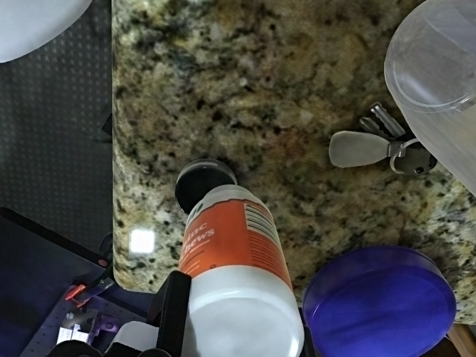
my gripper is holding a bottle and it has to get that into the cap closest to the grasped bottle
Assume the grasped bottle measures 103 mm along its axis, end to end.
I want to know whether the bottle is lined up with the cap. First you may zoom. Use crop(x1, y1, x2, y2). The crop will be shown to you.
crop(50, 97, 310, 357)
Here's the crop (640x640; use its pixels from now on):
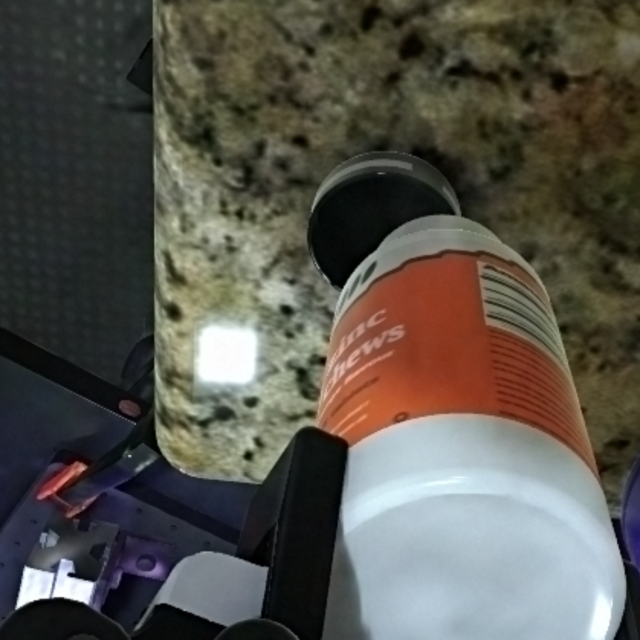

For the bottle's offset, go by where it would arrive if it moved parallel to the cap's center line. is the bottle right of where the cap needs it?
yes

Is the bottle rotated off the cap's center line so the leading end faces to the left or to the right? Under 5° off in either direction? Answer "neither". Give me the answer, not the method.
neither

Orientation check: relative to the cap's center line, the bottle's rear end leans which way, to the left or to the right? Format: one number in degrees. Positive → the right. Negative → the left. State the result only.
+1

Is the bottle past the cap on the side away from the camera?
Yes

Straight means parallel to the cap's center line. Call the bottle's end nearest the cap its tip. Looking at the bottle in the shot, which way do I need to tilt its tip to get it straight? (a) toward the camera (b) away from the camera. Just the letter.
a

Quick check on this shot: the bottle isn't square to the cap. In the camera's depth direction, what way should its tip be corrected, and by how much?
Toward the camera, 5°
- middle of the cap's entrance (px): (384, 241)
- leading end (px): (441, 281)
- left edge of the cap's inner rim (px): (311, 237)
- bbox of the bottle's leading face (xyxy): [368, 214, 513, 343]
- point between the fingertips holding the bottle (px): (448, 517)
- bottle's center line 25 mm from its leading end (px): (444, 333)
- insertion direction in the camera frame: [-0.02, -0.47, 0.88]
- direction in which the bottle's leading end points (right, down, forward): [-0.05, -0.39, 0.92]
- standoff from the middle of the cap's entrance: 8.4 mm
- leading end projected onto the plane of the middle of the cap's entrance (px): (441, 263)
